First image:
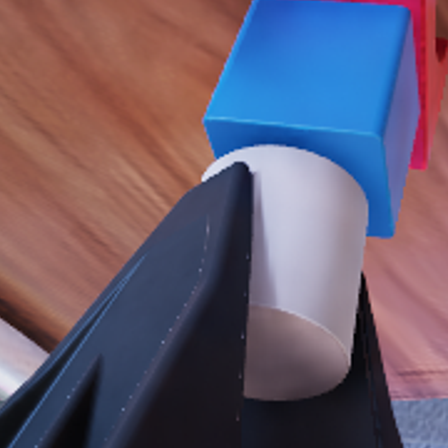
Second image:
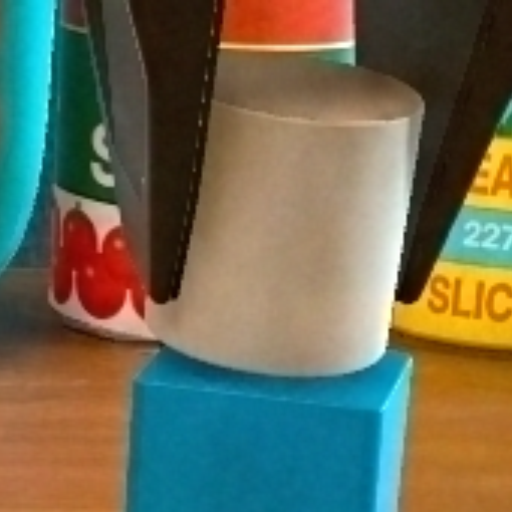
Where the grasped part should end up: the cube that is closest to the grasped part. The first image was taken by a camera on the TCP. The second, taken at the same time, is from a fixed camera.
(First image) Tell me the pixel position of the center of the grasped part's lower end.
[283, 202]

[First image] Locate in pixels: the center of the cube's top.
[302, 182]

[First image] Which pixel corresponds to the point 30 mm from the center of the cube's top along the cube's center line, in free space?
[254, 339]

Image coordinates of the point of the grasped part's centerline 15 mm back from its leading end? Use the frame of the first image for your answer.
[269, 275]

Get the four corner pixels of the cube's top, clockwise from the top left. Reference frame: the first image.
[199, 117], [383, 135], [395, 241], [235, 220]

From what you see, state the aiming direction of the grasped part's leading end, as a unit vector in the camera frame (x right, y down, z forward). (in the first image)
[0.14, -0.77, 0.63]

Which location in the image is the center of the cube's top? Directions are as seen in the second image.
[276, 365]

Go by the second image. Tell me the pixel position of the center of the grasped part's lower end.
[264, 332]

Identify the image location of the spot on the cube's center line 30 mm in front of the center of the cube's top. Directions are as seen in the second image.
[298, 107]

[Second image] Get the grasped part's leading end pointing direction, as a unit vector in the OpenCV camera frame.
[-0.12, 0.90, 0.43]

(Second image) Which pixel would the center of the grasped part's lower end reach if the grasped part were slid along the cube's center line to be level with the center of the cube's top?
[262, 358]

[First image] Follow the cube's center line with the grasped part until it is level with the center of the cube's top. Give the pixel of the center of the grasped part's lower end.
[288, 187]

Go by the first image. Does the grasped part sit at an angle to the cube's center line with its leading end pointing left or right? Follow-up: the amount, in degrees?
5° left

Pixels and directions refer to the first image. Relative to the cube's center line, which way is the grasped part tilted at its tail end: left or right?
right

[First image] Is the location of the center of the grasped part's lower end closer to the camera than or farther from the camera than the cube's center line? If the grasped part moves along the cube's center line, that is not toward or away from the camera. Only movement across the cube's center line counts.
farther

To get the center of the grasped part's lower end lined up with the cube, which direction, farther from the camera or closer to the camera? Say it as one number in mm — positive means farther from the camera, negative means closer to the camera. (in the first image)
-2.9

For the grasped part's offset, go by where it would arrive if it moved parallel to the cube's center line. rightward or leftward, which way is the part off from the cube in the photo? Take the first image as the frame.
leftward

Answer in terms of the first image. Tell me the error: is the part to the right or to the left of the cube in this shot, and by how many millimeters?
To the left, 1.9 millimeters

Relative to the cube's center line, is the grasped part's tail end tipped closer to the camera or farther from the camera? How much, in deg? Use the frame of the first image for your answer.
6° closer

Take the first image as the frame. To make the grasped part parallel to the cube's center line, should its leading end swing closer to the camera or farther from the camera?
closer

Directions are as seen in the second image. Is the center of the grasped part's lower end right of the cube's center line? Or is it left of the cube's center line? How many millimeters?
1.7 mm left

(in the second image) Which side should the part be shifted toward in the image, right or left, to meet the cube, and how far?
Right, 1.7 mm

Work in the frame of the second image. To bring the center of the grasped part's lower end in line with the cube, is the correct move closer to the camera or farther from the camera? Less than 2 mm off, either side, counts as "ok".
closer

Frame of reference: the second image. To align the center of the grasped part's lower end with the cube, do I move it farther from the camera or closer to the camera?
closer
